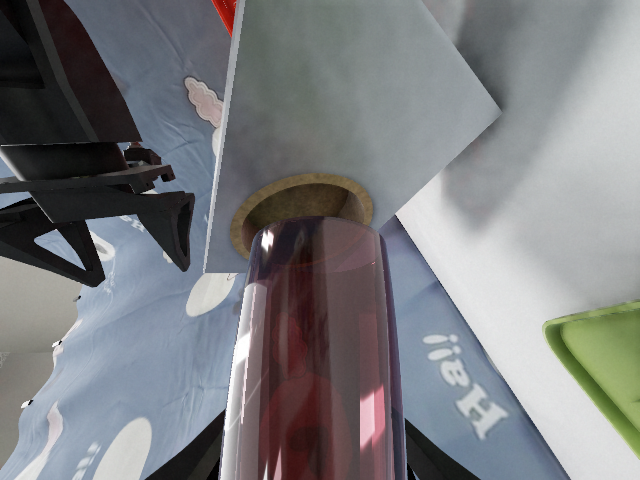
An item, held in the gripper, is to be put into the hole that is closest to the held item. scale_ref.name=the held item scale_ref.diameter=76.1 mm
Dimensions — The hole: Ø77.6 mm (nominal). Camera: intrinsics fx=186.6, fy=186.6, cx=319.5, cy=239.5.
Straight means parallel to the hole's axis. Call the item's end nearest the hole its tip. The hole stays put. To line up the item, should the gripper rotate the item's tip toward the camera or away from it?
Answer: Rotate the tip 4° away from the camera.
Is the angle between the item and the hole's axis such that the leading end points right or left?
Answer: right
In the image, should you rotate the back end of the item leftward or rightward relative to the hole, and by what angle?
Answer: Rightward, 17°
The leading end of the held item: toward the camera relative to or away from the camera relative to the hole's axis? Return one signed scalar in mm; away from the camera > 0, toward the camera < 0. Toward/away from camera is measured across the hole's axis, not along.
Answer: 0.8
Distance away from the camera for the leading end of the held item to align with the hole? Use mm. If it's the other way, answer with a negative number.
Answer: -0.8
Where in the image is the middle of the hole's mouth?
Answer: [306, 233]
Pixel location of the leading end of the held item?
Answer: [319, 253]
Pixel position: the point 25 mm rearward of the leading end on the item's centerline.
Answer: [318, 296]
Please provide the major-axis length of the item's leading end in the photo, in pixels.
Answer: 133
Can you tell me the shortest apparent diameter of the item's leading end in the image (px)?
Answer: 58
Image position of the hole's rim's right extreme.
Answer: [364, 217]
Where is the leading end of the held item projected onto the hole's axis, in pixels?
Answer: [312, 254]
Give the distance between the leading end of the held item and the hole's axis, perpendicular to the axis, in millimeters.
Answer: 4.2
